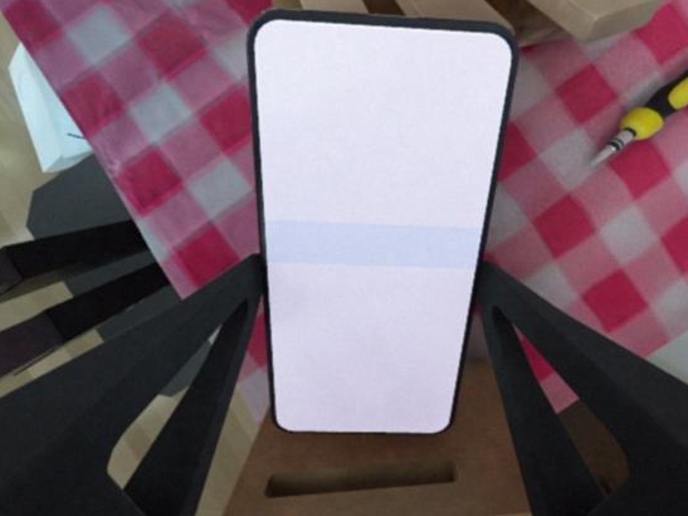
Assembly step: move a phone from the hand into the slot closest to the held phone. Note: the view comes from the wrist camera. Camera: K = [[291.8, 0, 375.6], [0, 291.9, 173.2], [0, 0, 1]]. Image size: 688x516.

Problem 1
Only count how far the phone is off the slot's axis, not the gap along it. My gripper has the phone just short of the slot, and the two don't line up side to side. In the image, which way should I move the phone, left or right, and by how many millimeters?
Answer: Left, 1.9 mm

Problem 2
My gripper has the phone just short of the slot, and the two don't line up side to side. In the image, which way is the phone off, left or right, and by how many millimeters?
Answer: Right, 1.9 mm
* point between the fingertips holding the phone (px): (371, 269)
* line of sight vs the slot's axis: 43°

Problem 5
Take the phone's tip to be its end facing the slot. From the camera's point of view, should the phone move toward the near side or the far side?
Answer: Toward the near side.

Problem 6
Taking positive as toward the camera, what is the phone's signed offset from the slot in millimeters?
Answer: -7.0 mm
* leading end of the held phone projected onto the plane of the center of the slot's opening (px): (365, 460)
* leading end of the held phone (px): (362, 426)
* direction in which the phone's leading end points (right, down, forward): [-0.05, 0.96, 0.28]

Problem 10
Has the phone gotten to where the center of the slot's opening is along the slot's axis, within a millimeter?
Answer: no

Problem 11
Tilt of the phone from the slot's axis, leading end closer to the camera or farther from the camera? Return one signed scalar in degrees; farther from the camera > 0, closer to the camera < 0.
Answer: 16

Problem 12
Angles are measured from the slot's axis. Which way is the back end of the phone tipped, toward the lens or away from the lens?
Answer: Toward the lens
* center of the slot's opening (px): (362, 477)

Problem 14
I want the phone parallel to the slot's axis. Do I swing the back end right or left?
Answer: left

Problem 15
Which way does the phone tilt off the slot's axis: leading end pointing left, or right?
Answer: left
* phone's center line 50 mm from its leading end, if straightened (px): (355, 314)
